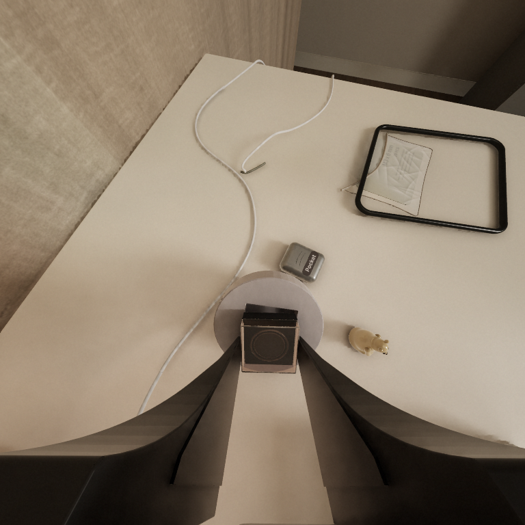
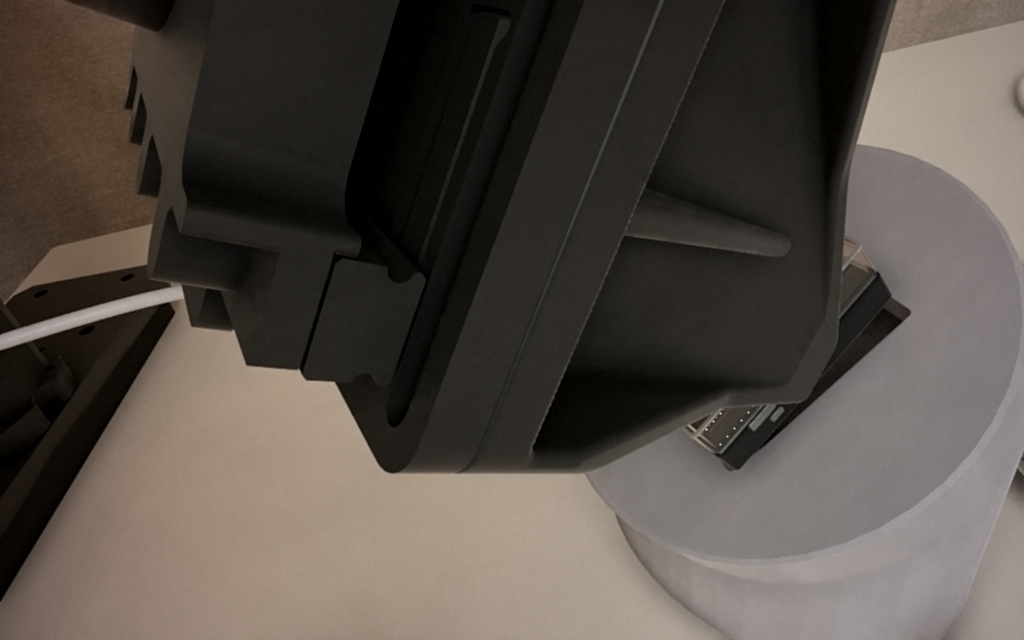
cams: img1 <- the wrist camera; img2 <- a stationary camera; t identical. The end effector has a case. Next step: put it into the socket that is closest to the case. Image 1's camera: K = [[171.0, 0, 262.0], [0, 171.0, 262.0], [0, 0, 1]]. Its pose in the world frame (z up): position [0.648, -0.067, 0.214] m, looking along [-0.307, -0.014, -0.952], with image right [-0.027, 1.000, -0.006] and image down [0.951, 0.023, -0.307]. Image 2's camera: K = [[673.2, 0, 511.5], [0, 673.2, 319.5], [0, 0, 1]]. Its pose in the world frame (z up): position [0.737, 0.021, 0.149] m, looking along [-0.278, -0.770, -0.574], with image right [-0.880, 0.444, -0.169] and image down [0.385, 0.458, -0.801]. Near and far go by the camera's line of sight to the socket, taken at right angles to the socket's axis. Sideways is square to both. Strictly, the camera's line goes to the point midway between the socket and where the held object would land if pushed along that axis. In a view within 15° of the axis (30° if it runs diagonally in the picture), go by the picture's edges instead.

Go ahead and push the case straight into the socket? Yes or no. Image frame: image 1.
No. Twist the case 7.6° clockwise, as seen from its back end. Shift the case 2 mm toward the camera. Then slide it straight in.
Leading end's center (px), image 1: (269, 334)
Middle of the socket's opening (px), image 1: (268, 329)
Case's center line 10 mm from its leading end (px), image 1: (269, 343)
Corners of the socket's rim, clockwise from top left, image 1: (245, 303), (298, 310), (288, 353), (239, 346)
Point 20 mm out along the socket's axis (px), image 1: (268, 347)
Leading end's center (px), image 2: (734, 331)
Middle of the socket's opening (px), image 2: (745, 329)
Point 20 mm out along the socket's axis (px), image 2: (701, 281)
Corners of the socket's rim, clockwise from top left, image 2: (619, 340), (757, 207), (915, 313), (731, 475)
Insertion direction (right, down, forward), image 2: [0.63, 0.45, 0.63]
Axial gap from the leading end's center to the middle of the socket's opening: 3 mm
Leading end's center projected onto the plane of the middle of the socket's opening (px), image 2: (741, 338)
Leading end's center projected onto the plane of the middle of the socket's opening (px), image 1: (268, 331)
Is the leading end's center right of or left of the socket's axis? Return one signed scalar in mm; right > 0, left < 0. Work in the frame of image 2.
-2
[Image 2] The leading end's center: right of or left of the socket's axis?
Left
